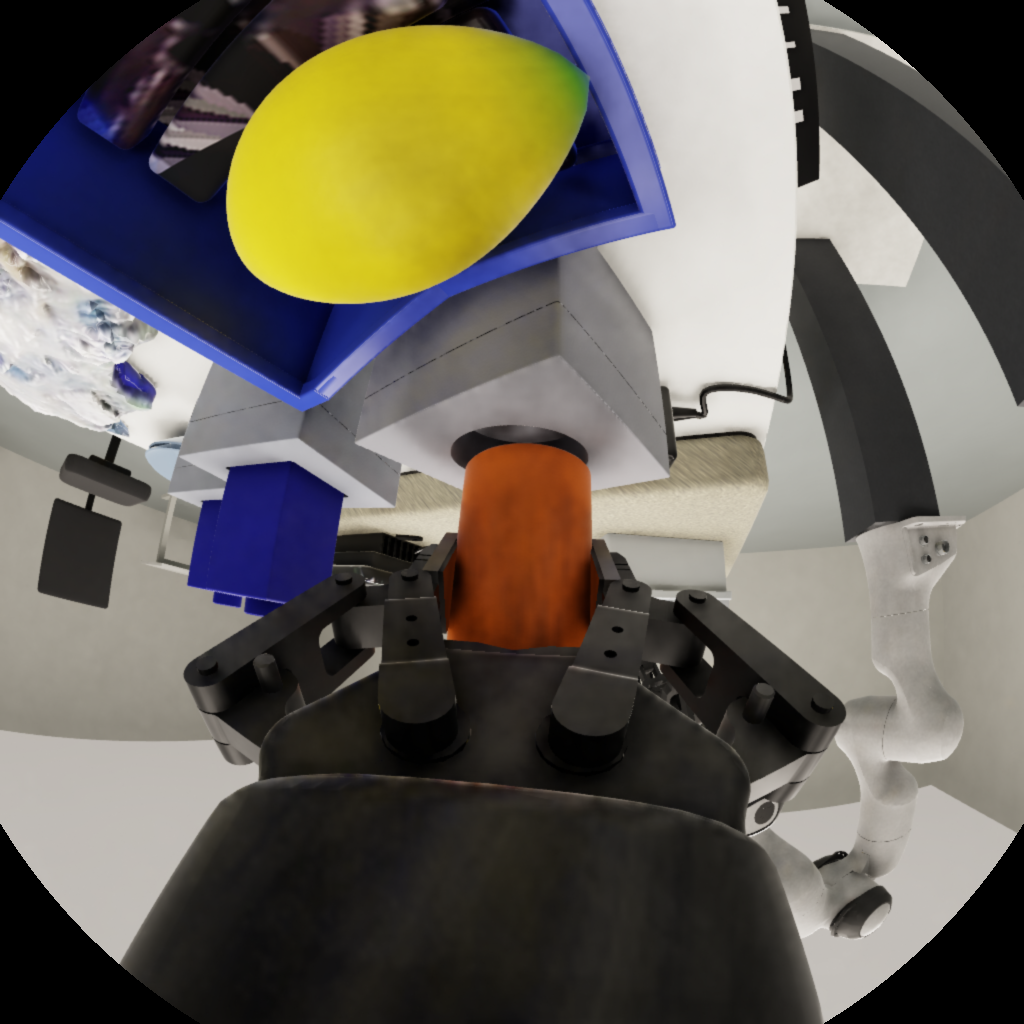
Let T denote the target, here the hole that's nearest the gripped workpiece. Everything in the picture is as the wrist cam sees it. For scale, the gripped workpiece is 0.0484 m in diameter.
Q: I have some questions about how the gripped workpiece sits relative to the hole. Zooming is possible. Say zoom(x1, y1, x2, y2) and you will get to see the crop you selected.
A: zoom(230, 350, 610, 730)
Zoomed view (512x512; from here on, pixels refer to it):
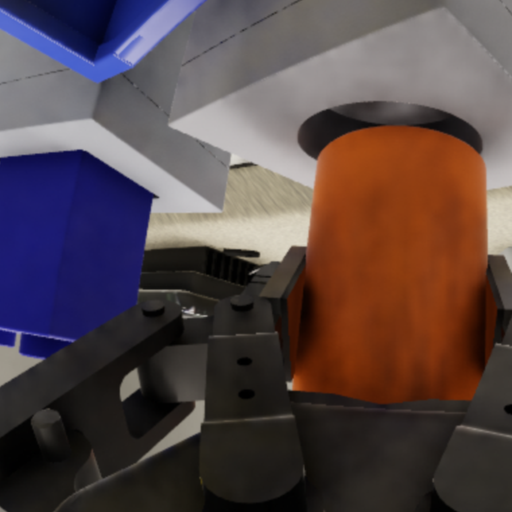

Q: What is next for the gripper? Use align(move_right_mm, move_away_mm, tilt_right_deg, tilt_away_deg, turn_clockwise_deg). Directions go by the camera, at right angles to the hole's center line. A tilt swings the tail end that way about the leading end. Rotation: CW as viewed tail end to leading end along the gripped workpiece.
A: align(-3.7, -3.4, 0, 6, 0)
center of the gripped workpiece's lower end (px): [401, 170]
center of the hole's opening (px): [389, 146]
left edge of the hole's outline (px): [298, 142]
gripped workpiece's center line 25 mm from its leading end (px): [397, 252]
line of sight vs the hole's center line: 66 deg
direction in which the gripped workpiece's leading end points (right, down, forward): [0.06, -0.92, 0.39]
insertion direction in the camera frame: [0.06, -0.96, 0.29]
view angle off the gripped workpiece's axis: 62 deg
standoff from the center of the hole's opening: 6 mm
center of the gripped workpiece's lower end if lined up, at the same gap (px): [388, 164]
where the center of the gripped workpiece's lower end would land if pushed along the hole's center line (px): [402, 151]
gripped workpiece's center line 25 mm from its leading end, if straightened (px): [397, 255]
